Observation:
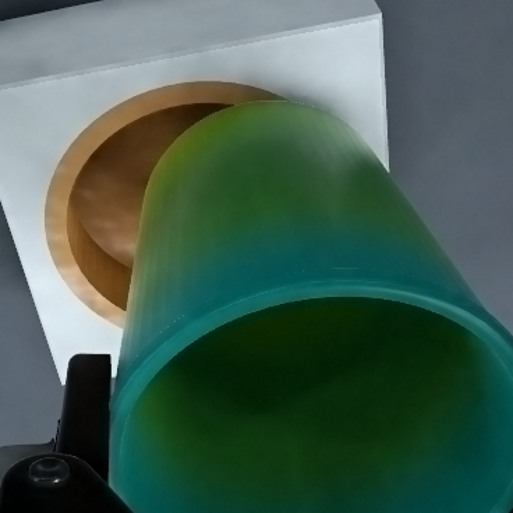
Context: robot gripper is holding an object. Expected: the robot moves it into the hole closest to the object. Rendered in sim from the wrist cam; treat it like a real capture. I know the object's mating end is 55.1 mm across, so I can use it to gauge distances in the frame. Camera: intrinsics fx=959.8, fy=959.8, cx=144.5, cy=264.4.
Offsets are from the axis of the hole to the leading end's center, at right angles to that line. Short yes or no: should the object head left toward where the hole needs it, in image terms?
Yes
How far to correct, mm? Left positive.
13.9 mm
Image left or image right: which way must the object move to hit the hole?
Image left
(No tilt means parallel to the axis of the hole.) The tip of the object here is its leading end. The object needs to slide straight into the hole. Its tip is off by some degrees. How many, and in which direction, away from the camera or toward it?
2.8 degrees, away from the camera.
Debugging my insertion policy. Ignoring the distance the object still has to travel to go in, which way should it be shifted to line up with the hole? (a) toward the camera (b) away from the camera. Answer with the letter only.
b
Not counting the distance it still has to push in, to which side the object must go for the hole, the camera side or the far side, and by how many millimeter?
To the far side, 3.4 mm.
